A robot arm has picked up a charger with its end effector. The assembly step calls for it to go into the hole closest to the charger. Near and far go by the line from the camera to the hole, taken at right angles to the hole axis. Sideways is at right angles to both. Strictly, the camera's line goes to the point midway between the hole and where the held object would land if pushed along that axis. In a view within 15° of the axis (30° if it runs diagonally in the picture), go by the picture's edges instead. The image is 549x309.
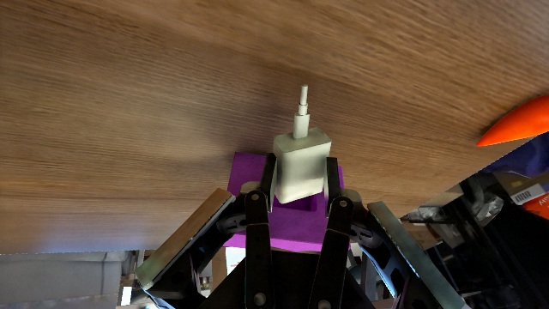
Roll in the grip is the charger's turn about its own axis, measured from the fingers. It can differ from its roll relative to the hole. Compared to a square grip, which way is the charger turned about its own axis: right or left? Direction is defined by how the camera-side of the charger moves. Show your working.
Across its leading end, its midline runs from (288, 199) to (303, 195)
Square in the fingers, that would run from (287, 196) to (304, 198)
So it's rolled about 30° right
So: Right
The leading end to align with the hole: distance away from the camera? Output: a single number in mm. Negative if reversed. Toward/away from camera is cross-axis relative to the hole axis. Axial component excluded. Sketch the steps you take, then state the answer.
Leading end at (296, 197), hole at (294, 197)
Gap along the axis ≈ 6.8 mm
Pushed straight in, it lands at (294, 201)
Its miss has a component of 3.5 px closer to the camera
Scale that way ≈ 1.04 px/mm
Offset = 3.5 / 1.04 = 3.4 mm
So: 3.4
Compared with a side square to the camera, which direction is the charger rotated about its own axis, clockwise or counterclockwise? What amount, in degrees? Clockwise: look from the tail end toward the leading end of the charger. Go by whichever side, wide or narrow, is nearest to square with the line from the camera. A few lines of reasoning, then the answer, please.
Across its leading end, its midline runs from (288, 199) to (303, 195)
Square to the camera, that would run from (287, 196) to (304, 198)
So it's rolled about 31° counterclockwise
So: 31 degrees counterclockwise
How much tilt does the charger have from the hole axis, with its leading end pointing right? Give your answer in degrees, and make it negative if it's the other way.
11
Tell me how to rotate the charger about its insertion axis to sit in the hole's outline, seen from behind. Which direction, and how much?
Clockwise, 26 degrees
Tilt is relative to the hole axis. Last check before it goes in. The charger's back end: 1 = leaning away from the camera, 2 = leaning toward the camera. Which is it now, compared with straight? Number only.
1
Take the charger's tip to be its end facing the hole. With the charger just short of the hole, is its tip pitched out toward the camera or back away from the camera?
Out toward the camera
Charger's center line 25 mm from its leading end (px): (298, 174)
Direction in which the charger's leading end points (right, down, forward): [-0.02, 0.80, 0.61]
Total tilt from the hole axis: 16 degrees
